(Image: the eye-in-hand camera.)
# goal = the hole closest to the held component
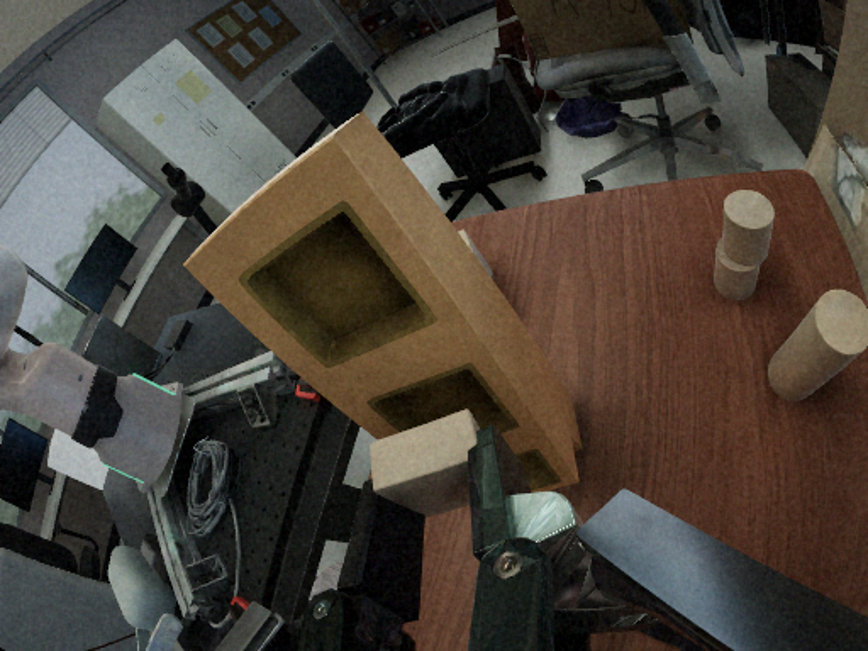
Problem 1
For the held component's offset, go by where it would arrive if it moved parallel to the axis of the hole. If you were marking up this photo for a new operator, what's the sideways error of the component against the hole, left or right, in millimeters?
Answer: Left, 3 mm

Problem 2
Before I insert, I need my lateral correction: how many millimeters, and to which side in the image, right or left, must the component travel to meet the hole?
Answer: 3 mm, right

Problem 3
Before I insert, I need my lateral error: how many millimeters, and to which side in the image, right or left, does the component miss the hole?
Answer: 3 mm, left

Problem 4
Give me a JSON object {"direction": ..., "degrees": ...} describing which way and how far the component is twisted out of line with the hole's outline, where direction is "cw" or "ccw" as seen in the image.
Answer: {"direction": "cw", "degrees": 10}

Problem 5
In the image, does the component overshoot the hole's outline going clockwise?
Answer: Yes.

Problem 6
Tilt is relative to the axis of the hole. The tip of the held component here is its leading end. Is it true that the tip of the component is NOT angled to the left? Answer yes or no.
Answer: no
